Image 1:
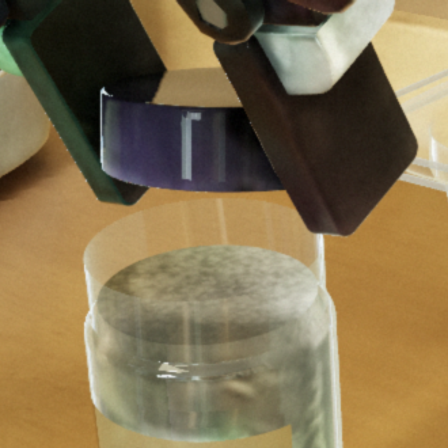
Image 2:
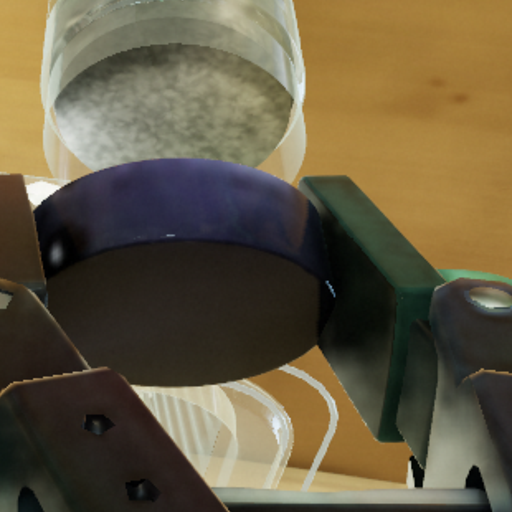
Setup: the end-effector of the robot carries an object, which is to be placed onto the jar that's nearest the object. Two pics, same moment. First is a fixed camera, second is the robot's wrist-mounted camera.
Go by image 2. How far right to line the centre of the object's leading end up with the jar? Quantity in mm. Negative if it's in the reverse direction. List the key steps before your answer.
Leading end at (168,244), jar at (170,111)
Gap along the axis ≈ 19.2 mm
Pushed straight on, it lands at (166,158)
Its miss has a component of 5.2 px left
Scale that way ≈ 6.33 px/mm
Offset = 5.2 / 6.33 = 0.8 mm
So: +0.8
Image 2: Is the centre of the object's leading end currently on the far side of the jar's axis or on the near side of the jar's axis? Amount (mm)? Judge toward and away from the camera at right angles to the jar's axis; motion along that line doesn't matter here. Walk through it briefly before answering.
Image 2: leading end at (168,244), jar at (170,111)
Image 1: leading end at (237,164), jar at (206,292)
Let g be the gap along the axis, d the offset away from image 2's camera, and s the offset to the right in image 2
s ≈ -0.8 mm
In image 2 it looks 20.1 mm out along the axis: 0.64 g + 0.76 d = 20.1
In image 1 it looks 20.5 mm out along the axis: 0.9 g + 0.35 d + 0.27 s = 20.5
Solving: g = 18.9 mm, d = 10.5 mm
So: far side, 10.5 mm
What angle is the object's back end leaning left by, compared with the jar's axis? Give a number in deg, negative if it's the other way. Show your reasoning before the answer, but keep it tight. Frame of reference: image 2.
Leading end at (168,244)
10 mm back along its center line: (174,303)
If it were straight, that would be at (169,295)
The difference has a component of 4.0 px right
At about 7.09 px/mm, that's 4.0 / 7.09 = 0.6 mm
Its back end leans asin(0.6 / 10) = 3° that way, so its leading end points left
So: -3
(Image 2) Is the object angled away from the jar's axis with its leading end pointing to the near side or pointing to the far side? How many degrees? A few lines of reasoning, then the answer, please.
Leading end at (168,244)
10 mm back along its center line: (174,303)
If it were straight, that would be at (169,295)
The difference has a component of 8.8 px to the far side
At about 4.58 px/mm, that's 8.8 / 4.58 = 1.9 mm
Its back end leans asin(1.9 / 10) = 11° that way, so its leading end points to the near side
So: near side, 11°
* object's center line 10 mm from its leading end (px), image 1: (237,103)
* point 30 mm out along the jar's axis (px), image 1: (192,122)
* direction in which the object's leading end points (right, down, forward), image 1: [0.03, 0.96, 0.29]
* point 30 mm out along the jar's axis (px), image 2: (174,251)
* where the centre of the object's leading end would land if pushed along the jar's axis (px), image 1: (245,269)
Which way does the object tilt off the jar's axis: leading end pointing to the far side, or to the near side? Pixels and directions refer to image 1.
near side
